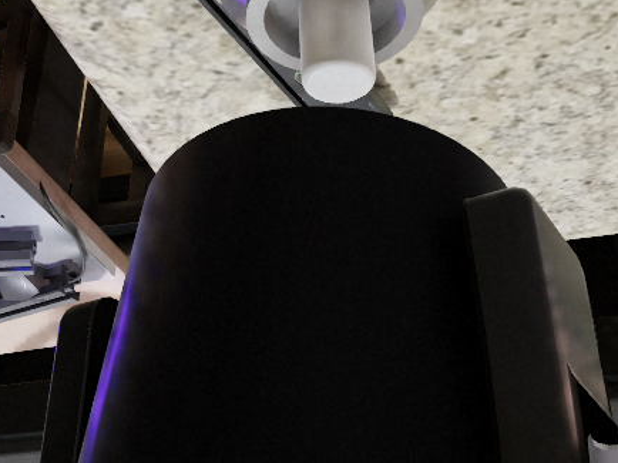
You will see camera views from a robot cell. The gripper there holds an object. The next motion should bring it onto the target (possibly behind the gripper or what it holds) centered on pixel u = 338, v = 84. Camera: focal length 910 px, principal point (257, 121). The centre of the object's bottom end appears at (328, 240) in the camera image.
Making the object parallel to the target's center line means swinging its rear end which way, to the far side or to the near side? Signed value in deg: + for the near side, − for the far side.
-10
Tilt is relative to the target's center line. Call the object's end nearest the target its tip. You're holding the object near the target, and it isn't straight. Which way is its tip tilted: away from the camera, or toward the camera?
away
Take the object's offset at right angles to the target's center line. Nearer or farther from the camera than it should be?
nearer
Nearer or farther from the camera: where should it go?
farther
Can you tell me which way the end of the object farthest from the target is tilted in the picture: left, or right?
Left
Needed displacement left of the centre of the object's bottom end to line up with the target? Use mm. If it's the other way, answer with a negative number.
-2.8
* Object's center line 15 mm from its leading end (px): (322, 335)
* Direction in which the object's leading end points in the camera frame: [0.10, -0.70, 0.71]
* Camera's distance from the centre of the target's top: 14.6 cm
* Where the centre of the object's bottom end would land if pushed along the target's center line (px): (319, 67)
